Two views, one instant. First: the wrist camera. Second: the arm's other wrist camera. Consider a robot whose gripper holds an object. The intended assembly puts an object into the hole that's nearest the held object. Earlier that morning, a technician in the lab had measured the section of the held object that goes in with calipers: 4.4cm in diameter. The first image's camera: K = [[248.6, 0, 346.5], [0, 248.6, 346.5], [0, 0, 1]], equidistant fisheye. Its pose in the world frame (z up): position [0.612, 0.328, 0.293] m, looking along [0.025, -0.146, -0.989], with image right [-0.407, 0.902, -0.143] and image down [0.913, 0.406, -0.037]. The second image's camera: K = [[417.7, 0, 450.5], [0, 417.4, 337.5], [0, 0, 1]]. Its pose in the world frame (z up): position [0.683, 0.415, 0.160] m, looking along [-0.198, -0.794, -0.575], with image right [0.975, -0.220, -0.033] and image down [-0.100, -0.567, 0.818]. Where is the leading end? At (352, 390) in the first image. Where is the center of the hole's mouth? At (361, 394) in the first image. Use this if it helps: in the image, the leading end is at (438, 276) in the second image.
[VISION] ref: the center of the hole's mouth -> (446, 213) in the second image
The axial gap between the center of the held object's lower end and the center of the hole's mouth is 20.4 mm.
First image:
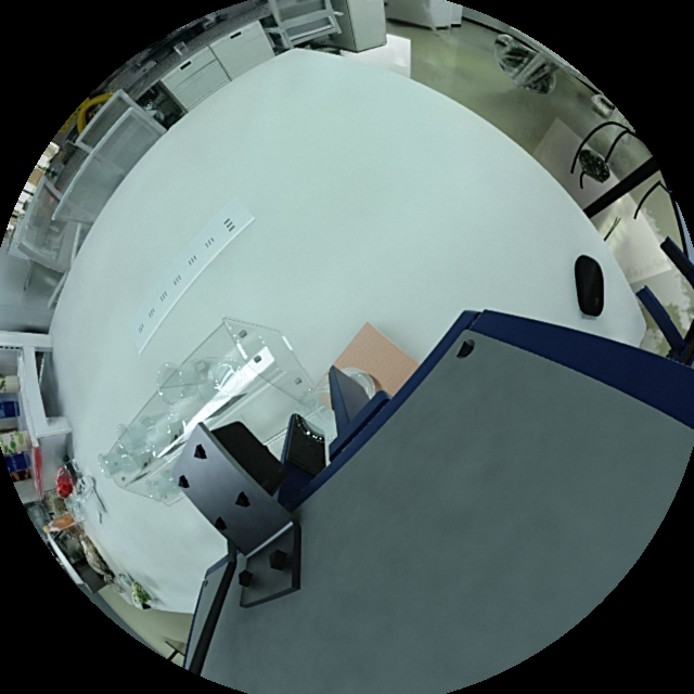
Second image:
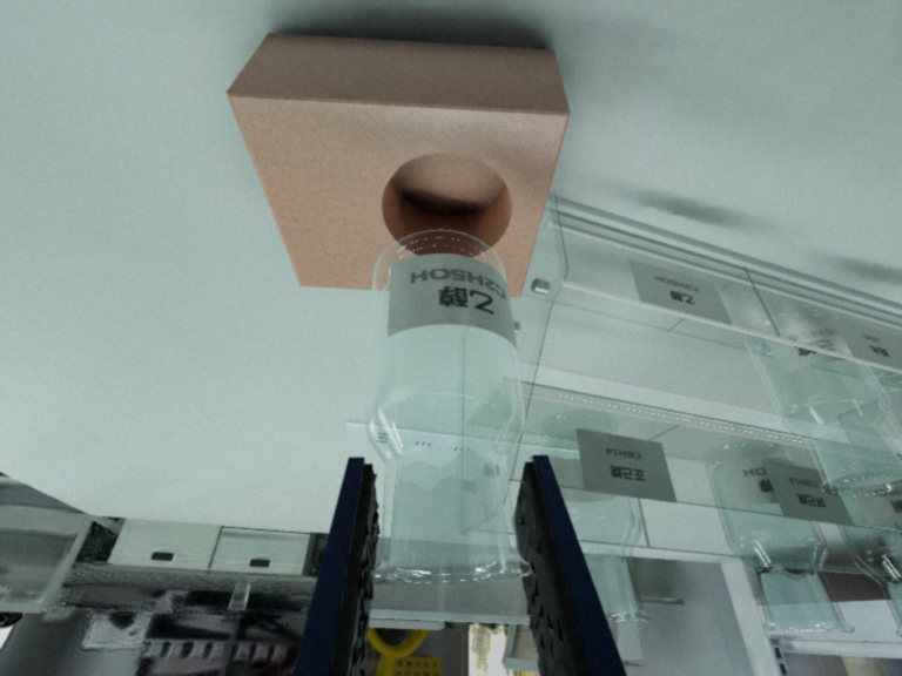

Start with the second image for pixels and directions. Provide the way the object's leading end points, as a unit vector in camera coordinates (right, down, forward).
[-0.04, -0.84, 0.53]
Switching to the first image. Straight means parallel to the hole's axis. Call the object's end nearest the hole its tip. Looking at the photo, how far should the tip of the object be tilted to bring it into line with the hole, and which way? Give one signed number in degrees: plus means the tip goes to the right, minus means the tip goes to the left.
-5°
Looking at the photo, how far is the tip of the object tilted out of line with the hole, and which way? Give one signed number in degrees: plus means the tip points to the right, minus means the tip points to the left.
5°
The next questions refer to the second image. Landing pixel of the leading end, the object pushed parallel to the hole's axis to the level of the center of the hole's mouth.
(441, 235)
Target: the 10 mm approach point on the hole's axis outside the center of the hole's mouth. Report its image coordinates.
(445, 233)
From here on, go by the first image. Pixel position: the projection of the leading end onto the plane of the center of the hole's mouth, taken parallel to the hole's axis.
(354, 387)
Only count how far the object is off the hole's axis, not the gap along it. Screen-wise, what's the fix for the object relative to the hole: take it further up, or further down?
Take it further down on the screen.
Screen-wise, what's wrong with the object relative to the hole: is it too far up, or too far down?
It's too far up on the screen.
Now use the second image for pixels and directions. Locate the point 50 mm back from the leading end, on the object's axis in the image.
(444, 415)
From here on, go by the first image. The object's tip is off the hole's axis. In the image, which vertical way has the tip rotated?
Up
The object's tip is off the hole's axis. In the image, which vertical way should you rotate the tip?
Down
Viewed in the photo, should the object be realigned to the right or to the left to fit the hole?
Right
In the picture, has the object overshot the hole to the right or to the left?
It has overshot to the left.
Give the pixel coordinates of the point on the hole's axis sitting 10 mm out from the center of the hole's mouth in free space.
(360, 396)
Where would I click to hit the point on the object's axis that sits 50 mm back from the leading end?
(338, 401)
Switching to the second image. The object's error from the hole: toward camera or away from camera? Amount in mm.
Away from camera, 9.8 mm.
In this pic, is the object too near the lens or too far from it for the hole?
Too far
